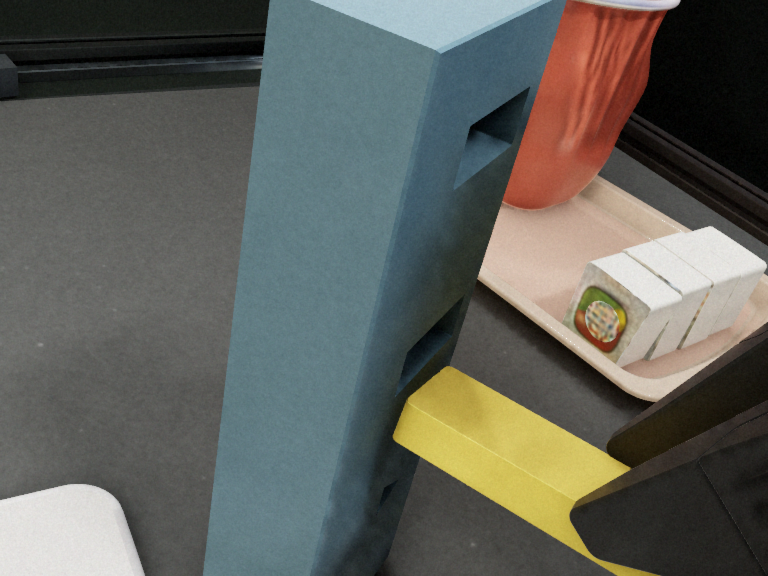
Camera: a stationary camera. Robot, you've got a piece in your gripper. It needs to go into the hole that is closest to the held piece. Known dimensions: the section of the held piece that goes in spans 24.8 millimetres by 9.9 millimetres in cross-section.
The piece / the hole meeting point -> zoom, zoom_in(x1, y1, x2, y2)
zoom_in(260, 156, 680, 576)
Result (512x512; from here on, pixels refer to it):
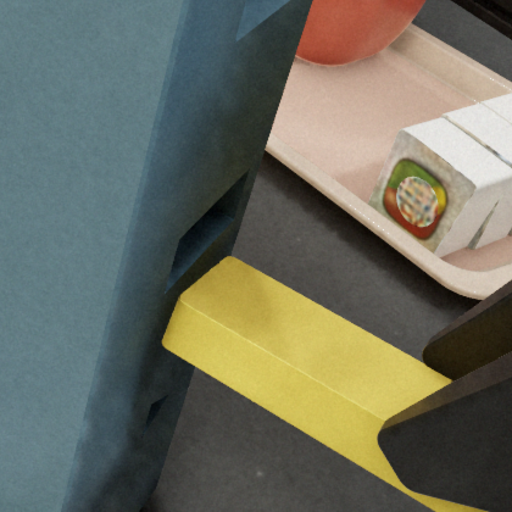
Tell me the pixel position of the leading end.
[194, 296]
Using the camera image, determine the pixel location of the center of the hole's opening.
[208, 228]
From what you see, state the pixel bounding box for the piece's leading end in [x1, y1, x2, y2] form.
[155, 253, 229, 342]
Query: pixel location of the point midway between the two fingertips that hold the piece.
[416, 421]
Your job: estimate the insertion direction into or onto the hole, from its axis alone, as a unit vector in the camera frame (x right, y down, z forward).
[-0.85, -0.43, 0.31]
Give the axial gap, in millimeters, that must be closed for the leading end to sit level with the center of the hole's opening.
2.4 mm
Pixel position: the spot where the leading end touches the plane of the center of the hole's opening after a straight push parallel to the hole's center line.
[183, 289]
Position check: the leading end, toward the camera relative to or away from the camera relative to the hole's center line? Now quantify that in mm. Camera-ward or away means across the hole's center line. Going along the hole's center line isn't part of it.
4.8 mm away
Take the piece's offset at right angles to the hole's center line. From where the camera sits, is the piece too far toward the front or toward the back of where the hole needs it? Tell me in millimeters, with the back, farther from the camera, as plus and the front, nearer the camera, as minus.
+4.8 mm
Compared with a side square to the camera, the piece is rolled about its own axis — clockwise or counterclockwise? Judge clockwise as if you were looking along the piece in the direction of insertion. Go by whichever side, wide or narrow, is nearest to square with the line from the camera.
counterclockwise
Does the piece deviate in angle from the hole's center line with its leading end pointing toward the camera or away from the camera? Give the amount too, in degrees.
0 degrees
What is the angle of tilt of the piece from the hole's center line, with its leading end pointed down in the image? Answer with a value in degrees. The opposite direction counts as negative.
-1
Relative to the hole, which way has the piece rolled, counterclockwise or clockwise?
clockwise
